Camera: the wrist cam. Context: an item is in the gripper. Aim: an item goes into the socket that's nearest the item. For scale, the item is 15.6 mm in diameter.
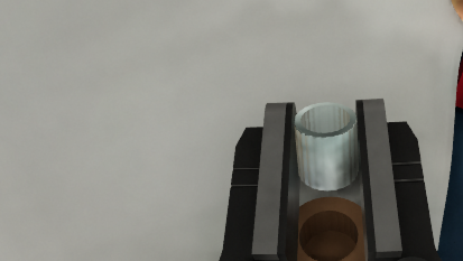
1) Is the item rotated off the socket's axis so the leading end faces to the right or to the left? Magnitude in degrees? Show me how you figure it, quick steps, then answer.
Leading end at [328, 171]
10 mm back along its center line: [326, 140]
If it were straight, that would be at [325, 144]
The difference has a component of 1.2 px to the right
At about 4.02 px/mm, that's 1.2 / 4.02 = 0.3 mm
Its back end leans asin(0.3 / 10) = 2° that way, so its leading end points to the left
Answer: 2° left

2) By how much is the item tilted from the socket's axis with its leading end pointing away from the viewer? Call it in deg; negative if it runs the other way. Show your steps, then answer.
Leading end at [328, 171]
10 mm back along its center line: [326, 140]
If it were straight, that would be at [325, 144]
The difference has a component of 4.8 px away from the viewer
At about 2.92 px/mm, that's 4.8 / 2.92 = 1.6 mm
Its back end leans asin(1.6 / 10) = 9° that way, so its leading end points toward the viewer
Answer: -9

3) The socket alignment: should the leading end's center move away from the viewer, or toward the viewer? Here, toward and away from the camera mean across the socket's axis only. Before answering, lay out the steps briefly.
Leading end at [328, 171], socket at [328, 235]
Gap along the axis ≈ 21.0 mm
Pushed straight in, it lands at [333, 221]
Its miss has a component of 13.3 px away from the viewer
Scale that way ≈ 3.08 px/mm
Offset = 13.3 / 3.08 = 4.3 mm
Answer: toward

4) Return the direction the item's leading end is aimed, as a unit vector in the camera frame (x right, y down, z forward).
[0.06, 0.89, 0.45]

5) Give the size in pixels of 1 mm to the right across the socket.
3.6

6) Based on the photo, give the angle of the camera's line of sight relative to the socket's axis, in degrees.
34

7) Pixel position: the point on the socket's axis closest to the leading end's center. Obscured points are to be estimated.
[322, 185]
